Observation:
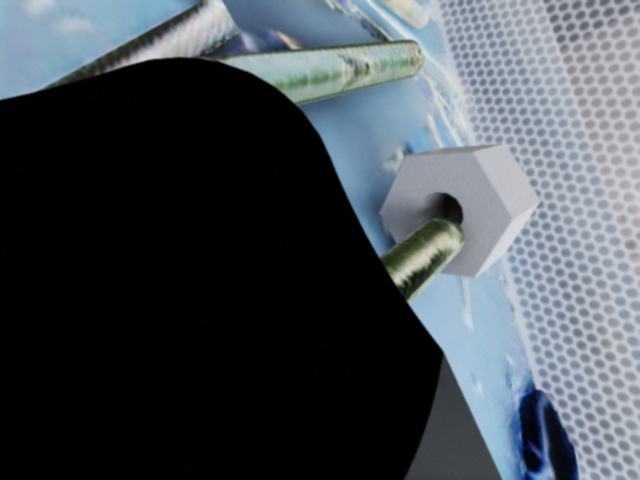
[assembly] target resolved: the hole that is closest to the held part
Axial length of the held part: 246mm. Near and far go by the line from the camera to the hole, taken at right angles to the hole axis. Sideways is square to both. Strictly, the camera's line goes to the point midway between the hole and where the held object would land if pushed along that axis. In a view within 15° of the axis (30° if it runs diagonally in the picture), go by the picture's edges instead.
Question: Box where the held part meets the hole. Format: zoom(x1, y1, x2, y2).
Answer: zoom(320, 150, 490, 320)
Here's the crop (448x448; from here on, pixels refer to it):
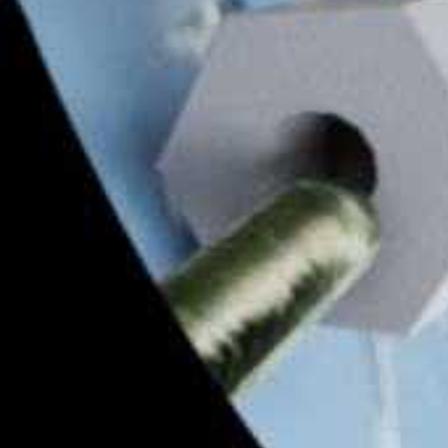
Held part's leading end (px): [321, 228]
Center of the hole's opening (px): [313, 173]
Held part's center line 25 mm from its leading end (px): [276, 269]
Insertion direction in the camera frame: [0.64, -0.24, 0.73]
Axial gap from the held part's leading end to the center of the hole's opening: 2.5 mm
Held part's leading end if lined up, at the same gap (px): [308, 175]
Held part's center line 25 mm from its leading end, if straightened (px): [267, 258]
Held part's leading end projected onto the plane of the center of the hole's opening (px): [326, 226]
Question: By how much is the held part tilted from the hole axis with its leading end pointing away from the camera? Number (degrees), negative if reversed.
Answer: +1
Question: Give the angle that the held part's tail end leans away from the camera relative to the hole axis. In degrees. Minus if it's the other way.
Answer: -1
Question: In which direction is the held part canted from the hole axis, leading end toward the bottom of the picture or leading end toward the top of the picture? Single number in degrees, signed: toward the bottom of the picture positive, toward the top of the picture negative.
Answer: -6
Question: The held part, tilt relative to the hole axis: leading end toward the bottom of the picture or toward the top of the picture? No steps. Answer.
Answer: Up
